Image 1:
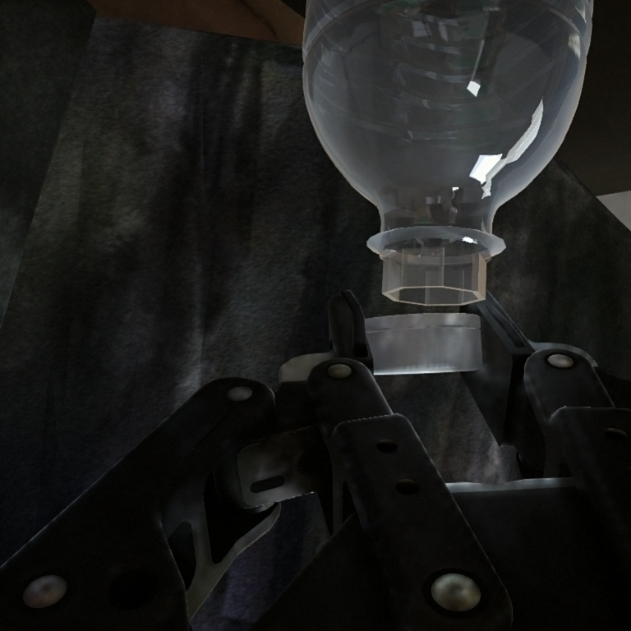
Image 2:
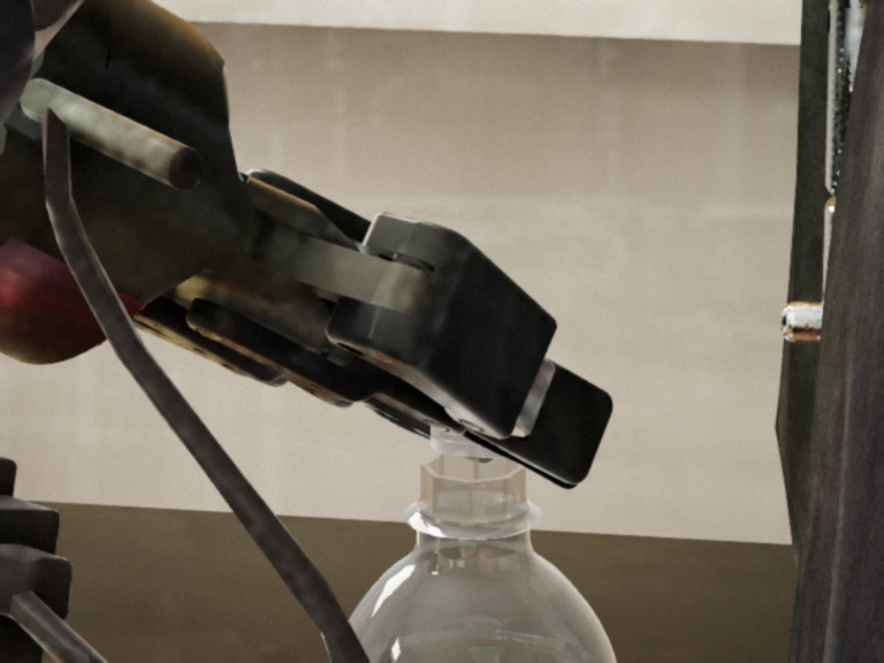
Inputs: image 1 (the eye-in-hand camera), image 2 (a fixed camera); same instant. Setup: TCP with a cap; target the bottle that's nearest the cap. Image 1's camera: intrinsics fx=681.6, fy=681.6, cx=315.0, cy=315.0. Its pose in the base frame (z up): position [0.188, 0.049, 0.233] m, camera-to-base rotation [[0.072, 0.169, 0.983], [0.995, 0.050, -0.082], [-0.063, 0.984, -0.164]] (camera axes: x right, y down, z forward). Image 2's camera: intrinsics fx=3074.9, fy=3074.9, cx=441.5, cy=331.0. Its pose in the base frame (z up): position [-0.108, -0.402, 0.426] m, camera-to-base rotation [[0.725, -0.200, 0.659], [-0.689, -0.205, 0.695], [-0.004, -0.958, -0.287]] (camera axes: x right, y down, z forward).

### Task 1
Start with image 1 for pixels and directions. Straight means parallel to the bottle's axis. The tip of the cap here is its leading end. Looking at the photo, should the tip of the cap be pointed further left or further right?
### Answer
It should be pointed further right.

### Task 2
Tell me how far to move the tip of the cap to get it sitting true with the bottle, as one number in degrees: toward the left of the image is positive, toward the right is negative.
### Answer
-5°

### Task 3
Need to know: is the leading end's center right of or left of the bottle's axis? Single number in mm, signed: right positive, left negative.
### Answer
-3.8

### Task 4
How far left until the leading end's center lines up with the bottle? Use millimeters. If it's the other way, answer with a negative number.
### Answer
-3.8

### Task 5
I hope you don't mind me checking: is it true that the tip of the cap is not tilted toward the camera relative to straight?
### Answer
No

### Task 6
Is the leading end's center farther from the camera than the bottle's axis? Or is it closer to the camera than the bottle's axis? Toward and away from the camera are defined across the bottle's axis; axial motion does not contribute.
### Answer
farther

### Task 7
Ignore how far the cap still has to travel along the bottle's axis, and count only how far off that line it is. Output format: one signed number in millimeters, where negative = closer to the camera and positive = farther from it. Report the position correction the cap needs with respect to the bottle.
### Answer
-3.1
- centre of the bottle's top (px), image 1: (433, 296)
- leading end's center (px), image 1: (416, 319)
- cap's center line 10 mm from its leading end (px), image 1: (418, 363)
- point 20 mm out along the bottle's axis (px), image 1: (430, 384)
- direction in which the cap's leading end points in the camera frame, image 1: [-0.04, -0.99, 0.10]
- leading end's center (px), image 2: (494, 444)
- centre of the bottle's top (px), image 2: (472, 465)
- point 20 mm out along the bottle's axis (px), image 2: (472, 379)
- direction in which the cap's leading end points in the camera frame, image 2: [0.02, 0.98, 0.17]
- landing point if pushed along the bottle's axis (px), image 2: (494, 465)
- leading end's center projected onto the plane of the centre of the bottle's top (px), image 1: (417, 298)

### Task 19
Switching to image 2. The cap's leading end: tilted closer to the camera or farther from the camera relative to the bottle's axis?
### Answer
closer
